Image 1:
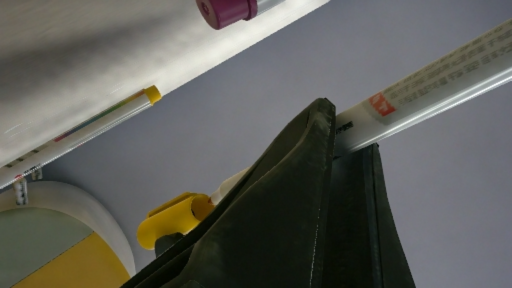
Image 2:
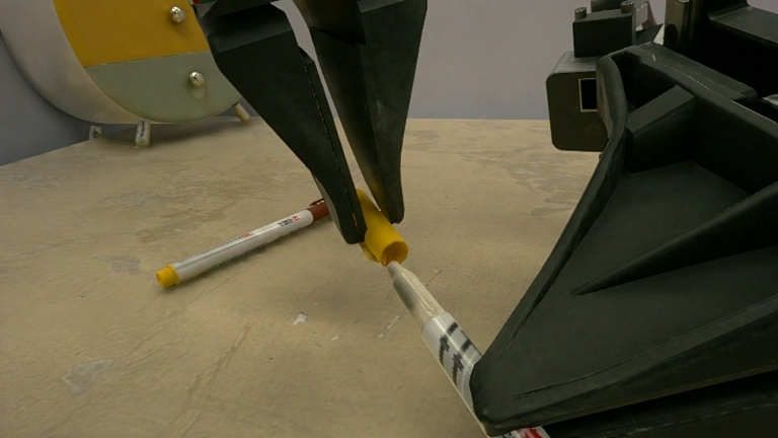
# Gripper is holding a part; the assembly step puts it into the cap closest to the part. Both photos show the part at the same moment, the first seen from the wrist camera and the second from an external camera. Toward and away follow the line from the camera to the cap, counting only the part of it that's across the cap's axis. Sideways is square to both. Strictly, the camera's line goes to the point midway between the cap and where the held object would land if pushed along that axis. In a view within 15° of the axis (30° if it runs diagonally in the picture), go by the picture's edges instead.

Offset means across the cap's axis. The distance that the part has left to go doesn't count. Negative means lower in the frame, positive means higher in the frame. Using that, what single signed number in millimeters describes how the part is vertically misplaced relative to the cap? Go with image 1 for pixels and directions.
+1 mm

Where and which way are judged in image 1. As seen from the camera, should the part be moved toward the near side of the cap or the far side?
near
